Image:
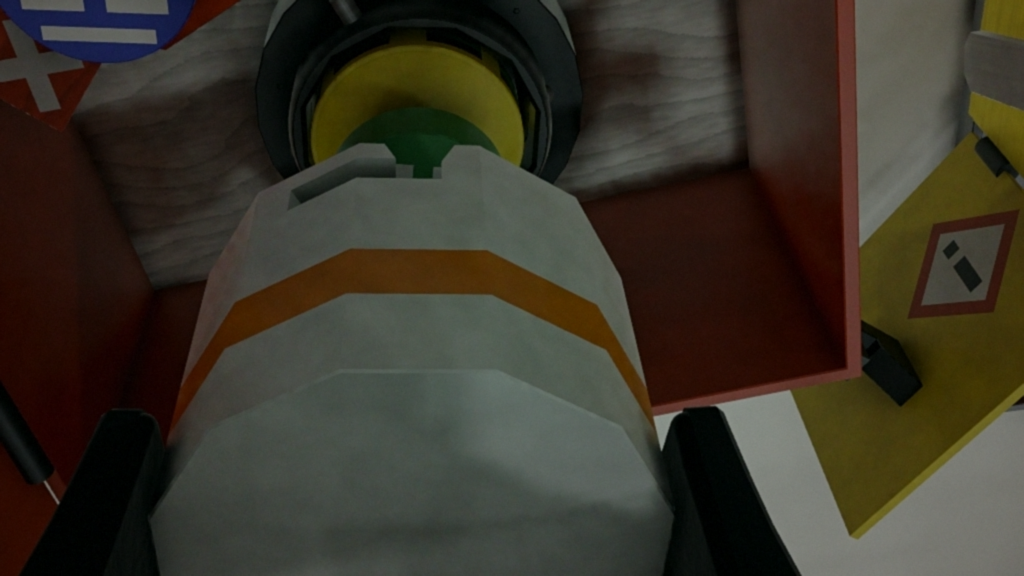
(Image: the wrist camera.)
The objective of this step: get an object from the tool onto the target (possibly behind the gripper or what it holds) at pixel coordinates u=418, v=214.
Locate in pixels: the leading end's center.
[417, 317]
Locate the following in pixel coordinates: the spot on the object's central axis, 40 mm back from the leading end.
[416, 512]
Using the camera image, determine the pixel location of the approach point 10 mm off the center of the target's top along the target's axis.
[419, 245]
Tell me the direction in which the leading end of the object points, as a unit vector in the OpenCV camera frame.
[-0.06, -0.60, 0.80]
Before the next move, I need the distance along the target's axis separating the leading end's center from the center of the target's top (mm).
32 mm
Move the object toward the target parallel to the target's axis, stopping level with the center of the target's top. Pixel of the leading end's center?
[416, 207]
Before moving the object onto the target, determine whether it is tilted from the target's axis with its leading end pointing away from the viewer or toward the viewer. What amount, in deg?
Toward, 1.0°
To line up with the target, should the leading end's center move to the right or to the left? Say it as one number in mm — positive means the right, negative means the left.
0
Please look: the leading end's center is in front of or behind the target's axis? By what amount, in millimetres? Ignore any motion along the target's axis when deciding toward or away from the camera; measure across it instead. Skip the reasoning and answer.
In front, 2 mm
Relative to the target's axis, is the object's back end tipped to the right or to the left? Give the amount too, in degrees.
Left, 0.5°
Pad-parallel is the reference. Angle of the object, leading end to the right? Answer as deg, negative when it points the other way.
0.4
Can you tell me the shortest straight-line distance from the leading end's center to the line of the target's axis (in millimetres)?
2 mm
